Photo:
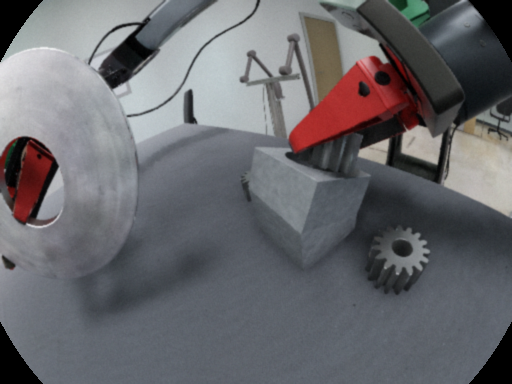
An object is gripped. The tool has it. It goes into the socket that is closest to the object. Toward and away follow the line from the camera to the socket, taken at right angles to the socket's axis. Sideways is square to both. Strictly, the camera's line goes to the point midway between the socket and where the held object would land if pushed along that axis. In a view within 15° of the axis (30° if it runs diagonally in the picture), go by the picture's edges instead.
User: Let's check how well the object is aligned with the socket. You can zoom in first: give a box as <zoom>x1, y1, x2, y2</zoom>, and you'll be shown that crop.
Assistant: <zoom>240, 90, 390, 240</zoom>
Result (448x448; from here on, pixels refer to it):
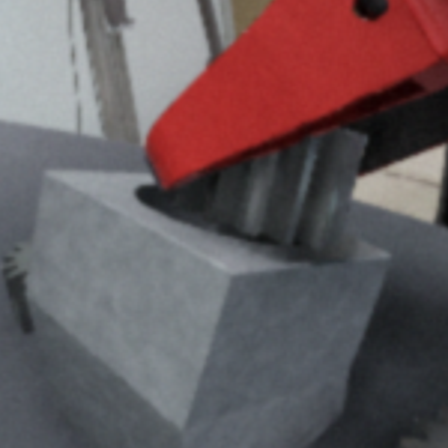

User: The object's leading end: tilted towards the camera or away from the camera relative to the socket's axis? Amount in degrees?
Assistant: Towards, 1°

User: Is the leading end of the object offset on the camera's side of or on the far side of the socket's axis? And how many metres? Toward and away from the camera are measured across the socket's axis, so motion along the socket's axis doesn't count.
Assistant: Can't tell exactly from this view: somewhere between 0.010 m to the camera's side and 0.004 m to the far side. I'd look again from closer, or from another side.

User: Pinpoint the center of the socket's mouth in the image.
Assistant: (222, 211)

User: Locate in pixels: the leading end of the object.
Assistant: (251, 216)

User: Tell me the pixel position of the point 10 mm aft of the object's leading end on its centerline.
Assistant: (262, 174)

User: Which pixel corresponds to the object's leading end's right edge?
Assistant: (338, 240)

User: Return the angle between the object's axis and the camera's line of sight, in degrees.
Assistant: 79°

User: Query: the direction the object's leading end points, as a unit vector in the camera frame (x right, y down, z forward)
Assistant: [-0.15, 0.90, 0.40]

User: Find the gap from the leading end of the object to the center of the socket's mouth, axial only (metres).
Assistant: 0.002 m

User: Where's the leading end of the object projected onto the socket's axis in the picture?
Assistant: (223, 204)

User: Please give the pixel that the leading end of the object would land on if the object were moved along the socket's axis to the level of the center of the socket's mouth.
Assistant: (249, 222)

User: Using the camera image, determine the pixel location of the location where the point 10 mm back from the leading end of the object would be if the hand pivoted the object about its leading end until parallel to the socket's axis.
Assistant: (262, 174)
